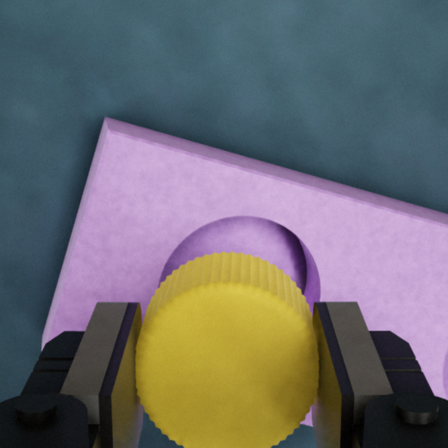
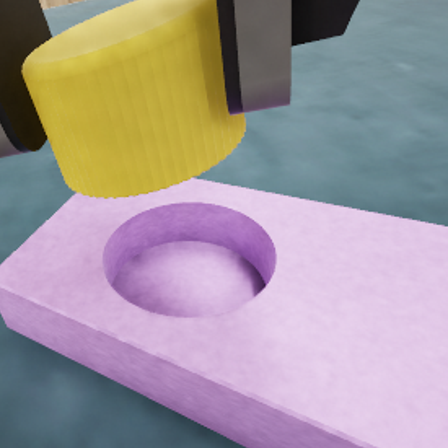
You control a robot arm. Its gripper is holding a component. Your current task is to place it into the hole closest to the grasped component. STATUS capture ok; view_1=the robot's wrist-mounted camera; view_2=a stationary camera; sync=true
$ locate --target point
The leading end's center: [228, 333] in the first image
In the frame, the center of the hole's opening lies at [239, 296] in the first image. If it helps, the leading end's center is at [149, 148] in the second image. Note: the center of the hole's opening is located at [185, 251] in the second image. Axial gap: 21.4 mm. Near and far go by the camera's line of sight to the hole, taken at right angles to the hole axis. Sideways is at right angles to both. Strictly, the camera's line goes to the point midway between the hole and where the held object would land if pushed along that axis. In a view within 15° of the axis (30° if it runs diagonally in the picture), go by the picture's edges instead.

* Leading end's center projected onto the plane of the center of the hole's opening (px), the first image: [210, 293]
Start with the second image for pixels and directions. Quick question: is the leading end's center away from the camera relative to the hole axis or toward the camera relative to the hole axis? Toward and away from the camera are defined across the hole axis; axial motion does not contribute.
Away
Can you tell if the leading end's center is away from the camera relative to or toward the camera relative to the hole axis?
Away
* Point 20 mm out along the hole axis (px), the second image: [184, 159]
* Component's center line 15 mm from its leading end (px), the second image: [124, 51]
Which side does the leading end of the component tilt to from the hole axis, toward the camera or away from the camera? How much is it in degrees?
Toward, 3.9°
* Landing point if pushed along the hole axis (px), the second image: [156, 246]
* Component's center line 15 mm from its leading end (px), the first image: [226, 365]
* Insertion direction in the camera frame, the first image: [-0.15, -0.24, 0.96]
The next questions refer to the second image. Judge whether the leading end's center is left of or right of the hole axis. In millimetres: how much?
Left, 5 mm
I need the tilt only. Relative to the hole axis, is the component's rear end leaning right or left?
Left
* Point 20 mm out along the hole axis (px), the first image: [259, 333]
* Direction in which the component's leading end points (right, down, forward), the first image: [0.03, -0.21, 0.98]
